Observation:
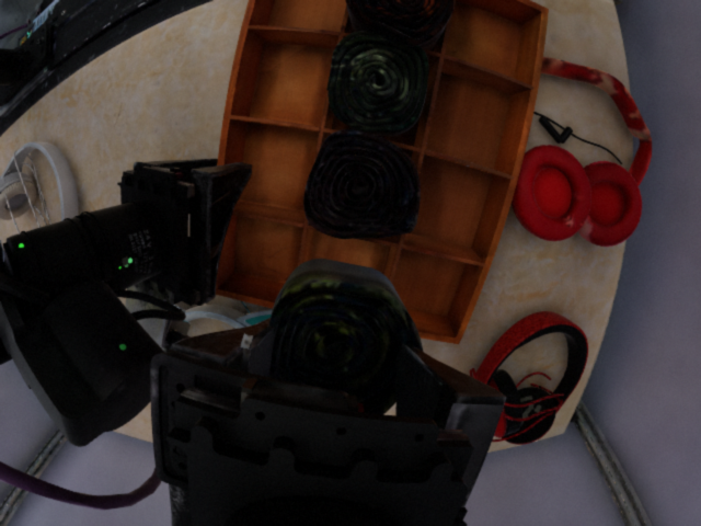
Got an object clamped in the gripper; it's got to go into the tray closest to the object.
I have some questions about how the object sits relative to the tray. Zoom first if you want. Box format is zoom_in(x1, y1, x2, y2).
zoom_in(170, 140, 460, 430)
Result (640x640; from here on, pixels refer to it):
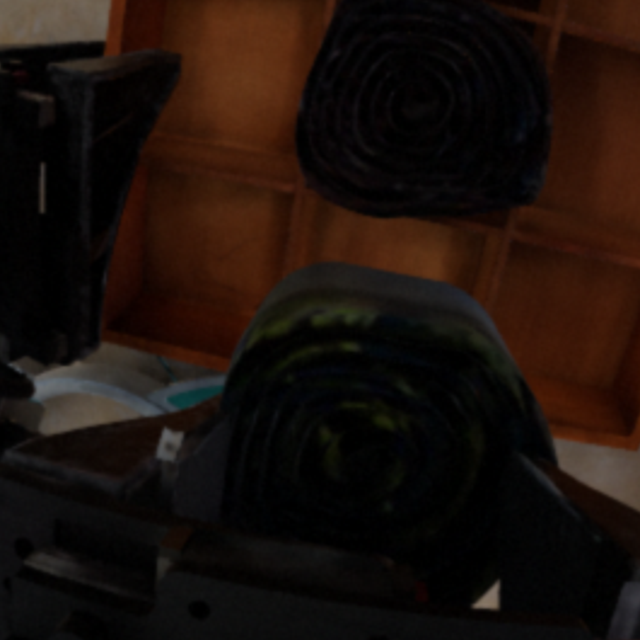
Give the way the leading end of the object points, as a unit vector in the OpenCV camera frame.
[-0.03, -0.20, 0.98]
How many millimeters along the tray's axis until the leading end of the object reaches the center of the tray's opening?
74.5 mm
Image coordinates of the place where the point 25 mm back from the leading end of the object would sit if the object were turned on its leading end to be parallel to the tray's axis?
(364, 439)
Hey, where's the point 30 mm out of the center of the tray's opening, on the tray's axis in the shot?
(378, 341)
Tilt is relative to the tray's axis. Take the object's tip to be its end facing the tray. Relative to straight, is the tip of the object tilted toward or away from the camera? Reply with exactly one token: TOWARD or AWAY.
AWAY
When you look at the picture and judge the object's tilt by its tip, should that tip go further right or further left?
The tip should go further right.
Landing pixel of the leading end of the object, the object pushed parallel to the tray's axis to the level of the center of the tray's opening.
(388, 297)
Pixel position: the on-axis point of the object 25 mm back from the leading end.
(371, 425)
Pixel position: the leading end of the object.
(372, 393)
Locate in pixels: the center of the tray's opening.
(384, 308)
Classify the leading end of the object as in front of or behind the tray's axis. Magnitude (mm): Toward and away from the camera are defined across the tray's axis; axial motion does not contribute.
5.1 mm in front
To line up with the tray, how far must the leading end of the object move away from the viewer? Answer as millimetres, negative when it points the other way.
5.1
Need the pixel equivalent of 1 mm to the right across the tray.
2.4
